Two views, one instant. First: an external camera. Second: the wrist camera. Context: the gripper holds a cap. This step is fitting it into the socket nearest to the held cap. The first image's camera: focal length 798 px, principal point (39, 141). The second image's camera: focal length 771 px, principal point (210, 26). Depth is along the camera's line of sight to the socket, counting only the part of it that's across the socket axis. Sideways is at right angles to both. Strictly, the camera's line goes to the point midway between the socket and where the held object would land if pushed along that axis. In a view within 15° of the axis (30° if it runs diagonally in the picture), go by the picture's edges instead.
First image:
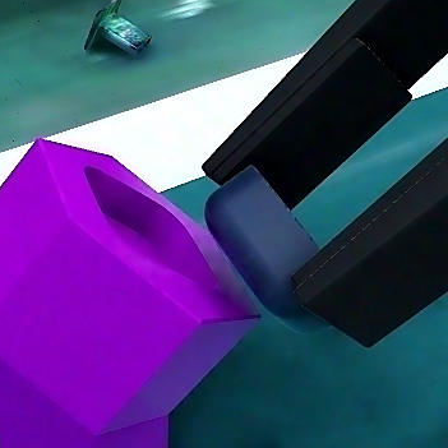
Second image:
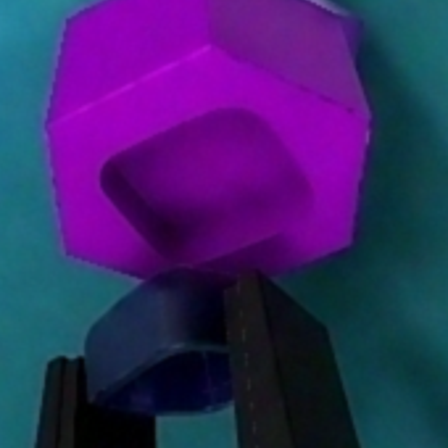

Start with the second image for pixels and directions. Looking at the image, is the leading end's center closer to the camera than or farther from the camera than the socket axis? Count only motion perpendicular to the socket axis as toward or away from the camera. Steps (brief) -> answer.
The second image: leading end at (182, 297), socket at (209, 191)
The first image: leading end at (245, 277), socket at (149, 225)
Let g be the gap along the axis, d the offset away from the second image's camera, and s the offset to the right in the second image
s ≈ -5.5 mm
In the second image it looks 18.9 mm out along the axis: 0.72 g + 0.7 d + 0.02 s = 18.9
In the first image it looks 21.9 mm across the axis (right is positive): 0.99 d - 0.14 s = 21.9
Solving: g = 5.7 mm, d = 21.3 mm
Final answer: Farther
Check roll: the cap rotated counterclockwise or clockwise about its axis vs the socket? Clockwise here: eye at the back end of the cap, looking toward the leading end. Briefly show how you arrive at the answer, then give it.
Across its leading end, its midline runs from (119, 290) to (239, 304)
Matched to the socket, that would run from (144, 275) to (215, 317)
So it's rolled about 26° counterclockwise
Final answer: Counterclockwise
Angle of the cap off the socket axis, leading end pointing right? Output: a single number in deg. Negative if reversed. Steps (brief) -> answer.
Leading end at (182, 297)
10 mm back along its center line: (191, 352)
If it were straight, that would be at (183, 346)
The difference has a component of 7.7 px right
At about 5.72 px/mm, that's 7.7 / 5.72 = 1.3 mm
Its back end leans asin(1.3 / 10) = 7° that way, so its leading end points left
Final answer: -7
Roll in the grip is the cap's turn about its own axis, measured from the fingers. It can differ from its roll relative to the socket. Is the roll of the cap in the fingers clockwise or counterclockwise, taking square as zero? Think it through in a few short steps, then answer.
Across its leading end, its midline runs from (119, 290) to (239, 304)
Square in the fingers, that would run from (138, 278) to (220, 314)
So it's rolled about 21° counterclockwise
Final answer: Counterclockwise
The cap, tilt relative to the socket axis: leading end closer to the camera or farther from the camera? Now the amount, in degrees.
Closer, 14°
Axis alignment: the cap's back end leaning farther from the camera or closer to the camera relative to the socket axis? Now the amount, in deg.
Farther, 14°
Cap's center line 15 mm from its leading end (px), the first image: (305, 235)
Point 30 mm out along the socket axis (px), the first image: (240, 120)
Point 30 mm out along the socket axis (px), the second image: (218, 344)
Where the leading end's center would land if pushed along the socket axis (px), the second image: (181, 272)
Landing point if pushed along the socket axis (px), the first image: (227, 296)
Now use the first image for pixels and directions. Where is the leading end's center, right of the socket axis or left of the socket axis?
Right
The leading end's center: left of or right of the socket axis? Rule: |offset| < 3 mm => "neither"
Right
